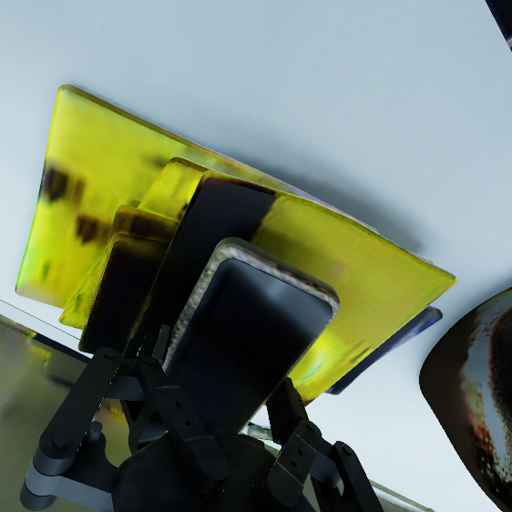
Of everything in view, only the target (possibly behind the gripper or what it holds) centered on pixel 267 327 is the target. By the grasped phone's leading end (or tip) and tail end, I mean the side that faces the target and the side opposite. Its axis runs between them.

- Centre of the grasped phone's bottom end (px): [222, 359]
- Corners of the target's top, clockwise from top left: [210, 157], [468, 275], [297, 416], [116, 367]
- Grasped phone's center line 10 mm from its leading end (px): [221, 371]
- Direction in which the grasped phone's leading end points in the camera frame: [0.10, -0.46, 0.88]
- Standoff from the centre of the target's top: 31.4 mm
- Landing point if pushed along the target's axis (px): [221, 323]
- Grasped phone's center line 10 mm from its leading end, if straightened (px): [223, 373]
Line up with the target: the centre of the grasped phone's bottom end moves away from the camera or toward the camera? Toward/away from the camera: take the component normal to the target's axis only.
Away
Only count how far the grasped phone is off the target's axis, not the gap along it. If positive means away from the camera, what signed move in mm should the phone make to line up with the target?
+8.0 mm
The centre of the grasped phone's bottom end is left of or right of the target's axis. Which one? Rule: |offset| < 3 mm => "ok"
Left
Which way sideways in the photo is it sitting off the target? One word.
left
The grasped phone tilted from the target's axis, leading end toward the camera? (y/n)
No
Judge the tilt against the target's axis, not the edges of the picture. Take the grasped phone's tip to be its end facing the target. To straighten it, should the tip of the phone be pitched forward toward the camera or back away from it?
The tip should be pitched forward toward the camera.
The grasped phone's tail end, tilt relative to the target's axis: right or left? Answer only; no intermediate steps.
Left
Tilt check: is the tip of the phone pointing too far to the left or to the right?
right
